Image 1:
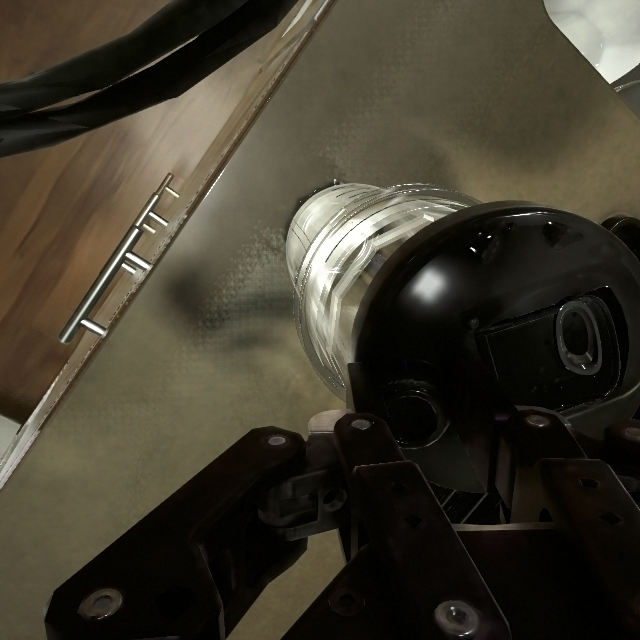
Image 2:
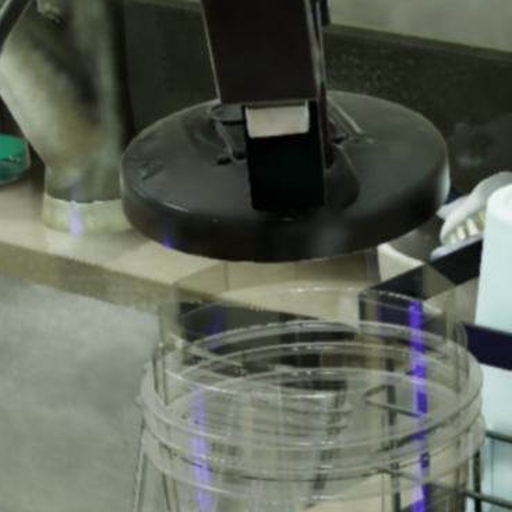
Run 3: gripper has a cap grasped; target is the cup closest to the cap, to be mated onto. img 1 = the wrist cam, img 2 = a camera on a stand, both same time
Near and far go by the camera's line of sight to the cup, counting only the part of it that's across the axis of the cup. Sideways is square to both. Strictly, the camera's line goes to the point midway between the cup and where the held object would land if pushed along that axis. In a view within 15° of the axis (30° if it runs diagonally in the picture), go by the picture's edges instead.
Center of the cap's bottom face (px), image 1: (495, 348)
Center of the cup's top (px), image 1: (443, 332)
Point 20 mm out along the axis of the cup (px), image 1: (465, 352)
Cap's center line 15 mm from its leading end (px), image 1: (512, 367)
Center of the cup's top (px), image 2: (306, 296)
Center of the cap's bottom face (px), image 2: (284, 191)
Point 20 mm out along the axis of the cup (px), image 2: (303, 232)
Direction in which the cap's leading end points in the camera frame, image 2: [0.09, 0.90, 0.43]
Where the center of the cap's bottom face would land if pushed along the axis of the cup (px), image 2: (289, 291)
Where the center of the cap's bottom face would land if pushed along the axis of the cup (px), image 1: (456, 318)

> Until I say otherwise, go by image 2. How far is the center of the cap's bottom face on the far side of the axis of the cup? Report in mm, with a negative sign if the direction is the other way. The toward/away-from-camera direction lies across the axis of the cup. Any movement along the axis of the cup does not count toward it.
+5

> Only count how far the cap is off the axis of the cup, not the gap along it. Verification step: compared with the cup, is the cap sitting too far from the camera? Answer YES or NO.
YES

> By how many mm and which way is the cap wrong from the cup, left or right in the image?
5 mm left

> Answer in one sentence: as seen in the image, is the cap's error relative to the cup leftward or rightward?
Its error is leftward.

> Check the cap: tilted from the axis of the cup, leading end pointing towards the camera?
No

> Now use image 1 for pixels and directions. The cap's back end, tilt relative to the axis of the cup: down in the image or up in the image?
Down
